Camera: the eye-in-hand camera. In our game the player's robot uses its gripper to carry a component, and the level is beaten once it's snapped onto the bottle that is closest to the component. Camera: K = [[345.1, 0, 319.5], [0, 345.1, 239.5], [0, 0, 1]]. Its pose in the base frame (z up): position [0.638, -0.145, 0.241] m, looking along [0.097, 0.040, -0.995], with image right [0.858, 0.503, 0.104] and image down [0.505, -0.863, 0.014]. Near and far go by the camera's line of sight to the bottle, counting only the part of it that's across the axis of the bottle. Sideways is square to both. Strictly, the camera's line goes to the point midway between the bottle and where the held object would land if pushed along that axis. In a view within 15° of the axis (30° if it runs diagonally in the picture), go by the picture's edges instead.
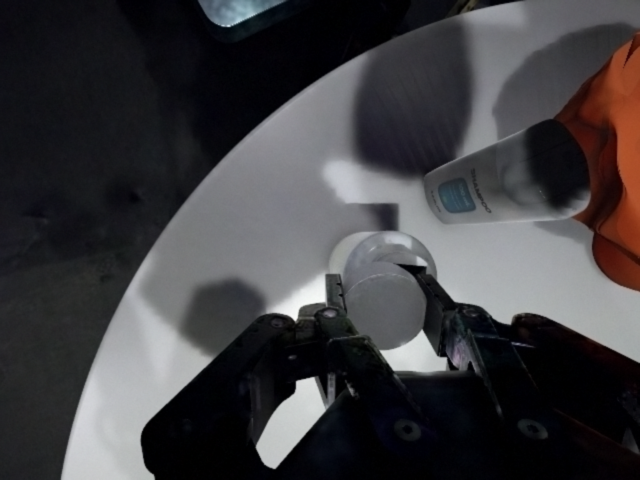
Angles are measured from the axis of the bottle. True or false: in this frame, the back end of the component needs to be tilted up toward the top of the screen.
True
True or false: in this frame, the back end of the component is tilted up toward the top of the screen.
False
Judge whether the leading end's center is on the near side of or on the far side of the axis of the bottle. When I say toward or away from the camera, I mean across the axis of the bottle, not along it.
near side
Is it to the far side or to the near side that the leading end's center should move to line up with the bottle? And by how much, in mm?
far side, 12.6 mm
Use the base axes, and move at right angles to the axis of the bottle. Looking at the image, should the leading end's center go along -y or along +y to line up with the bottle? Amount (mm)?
+y, 11.7 mm
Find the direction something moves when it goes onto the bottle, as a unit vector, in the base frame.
[0.00, 0.00, -1.00]
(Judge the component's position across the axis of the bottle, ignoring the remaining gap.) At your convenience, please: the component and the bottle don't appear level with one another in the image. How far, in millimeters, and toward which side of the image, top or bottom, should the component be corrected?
Toward the top, 11.0 mm
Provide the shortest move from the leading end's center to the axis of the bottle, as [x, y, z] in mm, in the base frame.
[12.0, 11.7, 0.0]
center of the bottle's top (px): [405, 284]
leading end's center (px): [377, 295]
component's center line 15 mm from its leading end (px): [383, 312]
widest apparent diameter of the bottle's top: 63 px
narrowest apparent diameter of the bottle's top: 60 px
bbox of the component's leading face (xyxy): [340, 261, 415, 327]
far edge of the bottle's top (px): [432, 298]
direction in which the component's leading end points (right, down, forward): [-0.02, -0.35, 0.94]
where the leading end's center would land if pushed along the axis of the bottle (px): [374, 293]
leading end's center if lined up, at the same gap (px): [409, 286]
